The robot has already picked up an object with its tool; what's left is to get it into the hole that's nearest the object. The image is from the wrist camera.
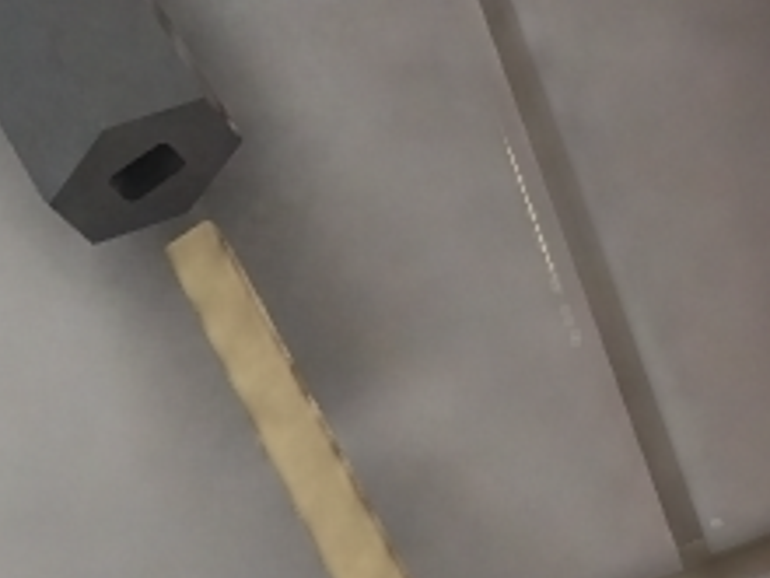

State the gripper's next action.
Swing the object's rear end 2.3° right and 15.0° away from the camera, pivoting on its leading end. Shift the object 2 mm towards the camera. Then slide it straight in.

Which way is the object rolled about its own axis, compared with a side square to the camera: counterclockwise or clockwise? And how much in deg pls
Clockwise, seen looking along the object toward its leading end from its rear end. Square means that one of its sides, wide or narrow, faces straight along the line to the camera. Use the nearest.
counterclockwise, 9.3°
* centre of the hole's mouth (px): (147, 172)
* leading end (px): (196, 247)
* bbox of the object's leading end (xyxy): [161, 217, 231, 276]
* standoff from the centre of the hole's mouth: 7 mm
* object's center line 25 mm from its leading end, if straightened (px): (348, 499)
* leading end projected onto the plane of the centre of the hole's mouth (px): (157, 182)
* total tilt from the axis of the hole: 15.2°
